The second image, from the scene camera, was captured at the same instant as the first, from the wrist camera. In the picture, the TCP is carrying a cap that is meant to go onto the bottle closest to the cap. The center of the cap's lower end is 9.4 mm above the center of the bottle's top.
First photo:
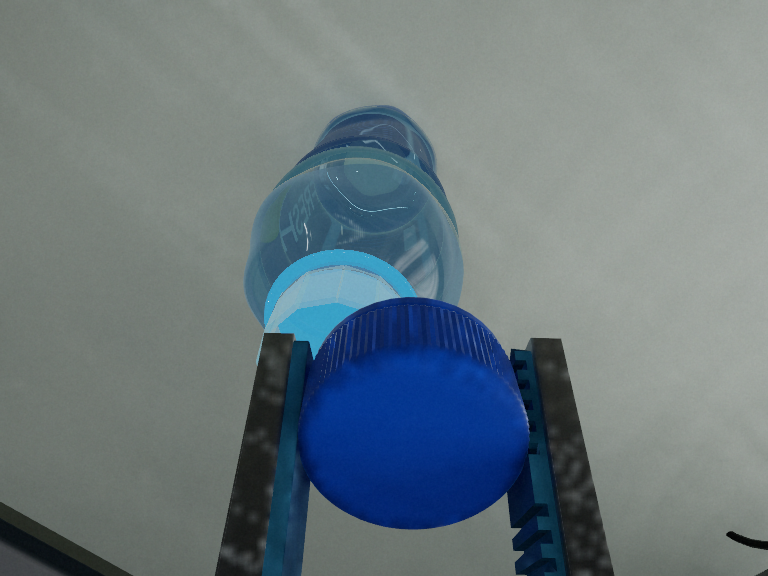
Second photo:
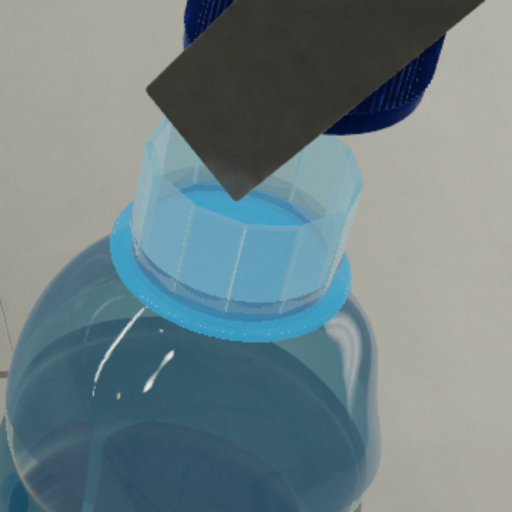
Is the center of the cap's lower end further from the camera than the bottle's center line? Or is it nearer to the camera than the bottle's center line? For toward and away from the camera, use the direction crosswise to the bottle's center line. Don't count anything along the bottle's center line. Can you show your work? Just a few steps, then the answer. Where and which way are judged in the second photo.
The second photo: leading end at (303, 64), bottle at (255, 162)
The first photo: leading end at (410, 382), bottle at (334, 367)
Let g be the gap along the axis, d the offset away from the second photo's camera, and s the offset to the right in the second photo
s ≈ 3.7 mm
In the second photo it looks 17.3 mm out along the axis: 0.82 g + 0.57 d = 17.3
In the first photo it looks 0.1 mm out along the axis: 0.57 g - 0.46 d + 0.68 s = 0.1
Solving: g = 9.4 mm, d = 16.9 mm
Answer: further
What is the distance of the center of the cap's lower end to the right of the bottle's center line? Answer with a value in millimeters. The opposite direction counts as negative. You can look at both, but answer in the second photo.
+3.7
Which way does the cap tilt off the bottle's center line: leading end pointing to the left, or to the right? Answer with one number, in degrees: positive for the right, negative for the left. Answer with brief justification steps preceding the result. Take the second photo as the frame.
Leading end at (303, 64)
10 mm back along its center line: (317, 11)
If it were straight, that would be at (316, 11)
The difference has a component of 0.5 px to the right
At about 6.24 px/mm, that's 0.5 / 6.24 = 0.1 mm
Its back end leans asin(0.1 / 10) = 1° that way, so its leading end points to the left
Answer: -1
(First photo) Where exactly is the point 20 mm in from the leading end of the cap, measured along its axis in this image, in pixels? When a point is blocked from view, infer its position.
(412, 450)
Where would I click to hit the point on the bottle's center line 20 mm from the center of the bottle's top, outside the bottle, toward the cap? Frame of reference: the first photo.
(323, 426)
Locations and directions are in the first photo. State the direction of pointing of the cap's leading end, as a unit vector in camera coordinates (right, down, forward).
[0.02, -0.44, 0.90]
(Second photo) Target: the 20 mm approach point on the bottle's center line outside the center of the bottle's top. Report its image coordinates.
(280, 57)
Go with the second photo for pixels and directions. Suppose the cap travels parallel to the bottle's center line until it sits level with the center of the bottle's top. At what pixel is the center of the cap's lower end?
(291, 111)
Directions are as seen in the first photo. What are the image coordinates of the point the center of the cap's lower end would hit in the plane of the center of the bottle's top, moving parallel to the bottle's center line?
(409, 357)
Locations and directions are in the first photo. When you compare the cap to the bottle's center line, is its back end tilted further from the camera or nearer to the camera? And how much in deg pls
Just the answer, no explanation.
0°
